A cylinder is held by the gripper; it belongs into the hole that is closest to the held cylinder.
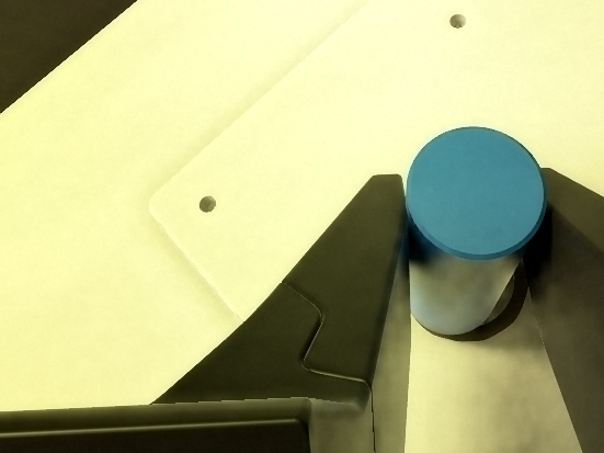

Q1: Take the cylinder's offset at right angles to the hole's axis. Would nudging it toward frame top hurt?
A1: No
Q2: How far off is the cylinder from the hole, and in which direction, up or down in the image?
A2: 2.2 mm down
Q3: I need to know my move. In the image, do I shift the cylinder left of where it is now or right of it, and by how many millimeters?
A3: Right of it, 2.4 mm
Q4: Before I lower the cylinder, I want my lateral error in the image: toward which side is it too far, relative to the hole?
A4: The left.
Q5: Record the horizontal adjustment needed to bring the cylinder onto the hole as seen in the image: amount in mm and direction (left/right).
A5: 2.4 mm right
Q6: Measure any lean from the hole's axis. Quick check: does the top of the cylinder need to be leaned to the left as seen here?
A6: Yes.
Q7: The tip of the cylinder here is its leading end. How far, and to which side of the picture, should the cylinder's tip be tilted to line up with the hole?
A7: 8° to the right
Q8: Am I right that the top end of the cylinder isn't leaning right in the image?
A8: No
